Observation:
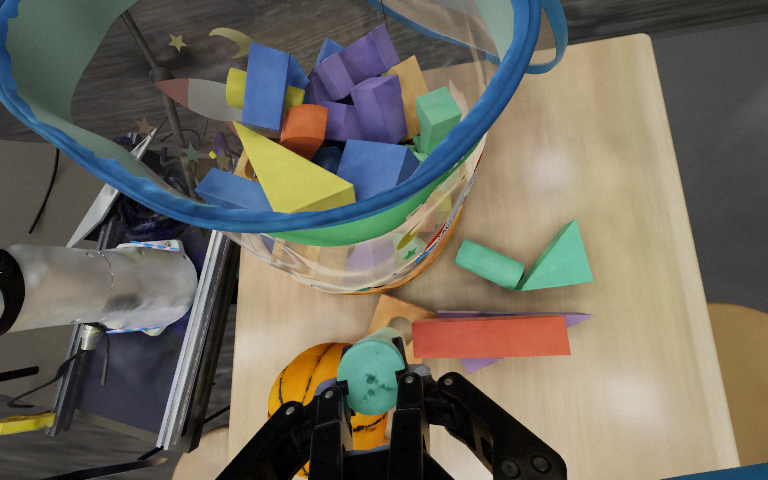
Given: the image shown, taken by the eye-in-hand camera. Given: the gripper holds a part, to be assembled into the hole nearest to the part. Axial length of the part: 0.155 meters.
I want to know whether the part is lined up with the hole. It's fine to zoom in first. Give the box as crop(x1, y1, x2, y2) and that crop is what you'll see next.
crop(310, 300, 440, 430)
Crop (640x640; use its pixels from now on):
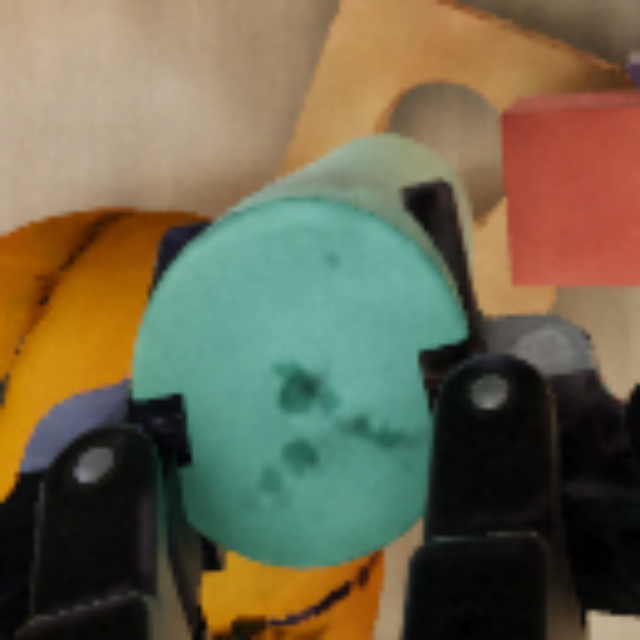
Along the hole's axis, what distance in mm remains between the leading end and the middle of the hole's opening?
Can't tell exactly when looking along the axis: probably 50 to 89 mm. A side view would settle it.
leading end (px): (385, 224)
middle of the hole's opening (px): (441, 159)
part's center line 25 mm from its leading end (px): (377, 237)
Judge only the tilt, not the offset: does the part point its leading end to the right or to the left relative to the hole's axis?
left
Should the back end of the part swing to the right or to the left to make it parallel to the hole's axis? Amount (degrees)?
7° left
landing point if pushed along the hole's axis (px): (431, 179)
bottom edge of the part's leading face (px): (385, 318)
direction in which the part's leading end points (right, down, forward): [0.08, 0.25, 0.96]
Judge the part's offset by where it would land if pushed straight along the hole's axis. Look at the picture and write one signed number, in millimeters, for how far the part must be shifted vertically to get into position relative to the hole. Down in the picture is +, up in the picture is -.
-5.0 mm
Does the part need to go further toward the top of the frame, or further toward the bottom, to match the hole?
Further toward the top
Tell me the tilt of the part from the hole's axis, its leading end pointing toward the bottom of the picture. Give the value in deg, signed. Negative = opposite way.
5
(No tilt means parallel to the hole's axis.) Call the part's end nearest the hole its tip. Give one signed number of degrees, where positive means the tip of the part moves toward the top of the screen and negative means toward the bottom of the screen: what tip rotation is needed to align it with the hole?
5
